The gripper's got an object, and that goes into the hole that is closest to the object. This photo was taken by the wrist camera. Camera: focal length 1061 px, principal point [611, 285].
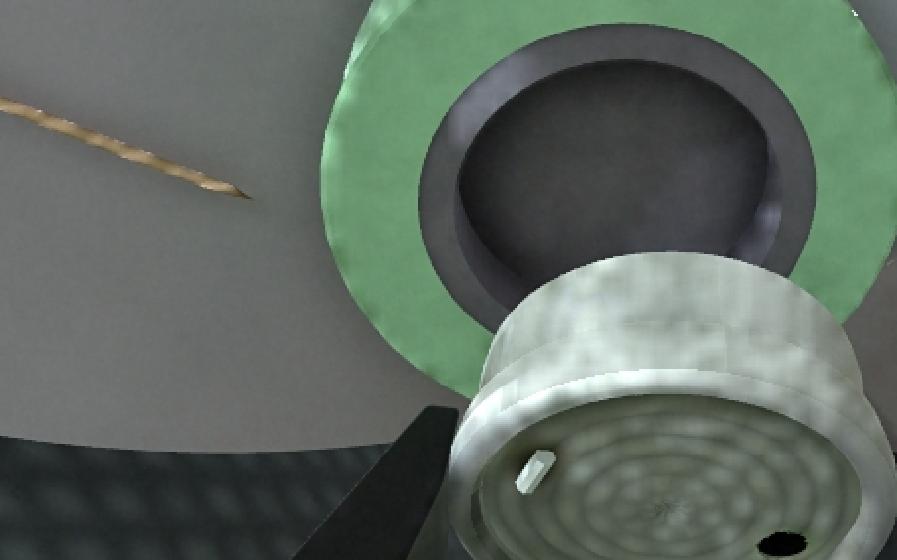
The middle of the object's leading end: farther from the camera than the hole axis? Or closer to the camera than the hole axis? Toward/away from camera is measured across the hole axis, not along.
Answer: farther

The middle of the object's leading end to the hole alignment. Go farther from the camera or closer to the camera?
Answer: closer

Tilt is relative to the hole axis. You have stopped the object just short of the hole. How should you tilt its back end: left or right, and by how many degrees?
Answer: Right, 7°

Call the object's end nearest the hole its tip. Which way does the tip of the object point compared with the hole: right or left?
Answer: Right

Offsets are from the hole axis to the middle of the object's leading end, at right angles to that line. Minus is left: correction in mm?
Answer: -3 mm

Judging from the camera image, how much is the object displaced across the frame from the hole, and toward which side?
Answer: 3 mm toward the right

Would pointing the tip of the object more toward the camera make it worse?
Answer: Yes

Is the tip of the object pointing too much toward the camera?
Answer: Yes

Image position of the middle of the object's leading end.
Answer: [669, 389]

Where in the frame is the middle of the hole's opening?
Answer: [619, 213]

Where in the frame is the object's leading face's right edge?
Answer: [858, 378]

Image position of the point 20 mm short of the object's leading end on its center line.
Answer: [669, 524]

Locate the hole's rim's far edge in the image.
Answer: [640, 340]

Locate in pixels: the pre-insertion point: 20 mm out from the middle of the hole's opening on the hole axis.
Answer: [630, 286]

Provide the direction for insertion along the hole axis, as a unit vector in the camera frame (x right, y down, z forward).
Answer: [-0.07, -0.58, 0.81]

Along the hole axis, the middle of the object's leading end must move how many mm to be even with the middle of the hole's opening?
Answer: 42 mm

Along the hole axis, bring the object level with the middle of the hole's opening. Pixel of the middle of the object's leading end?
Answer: [639, 215]
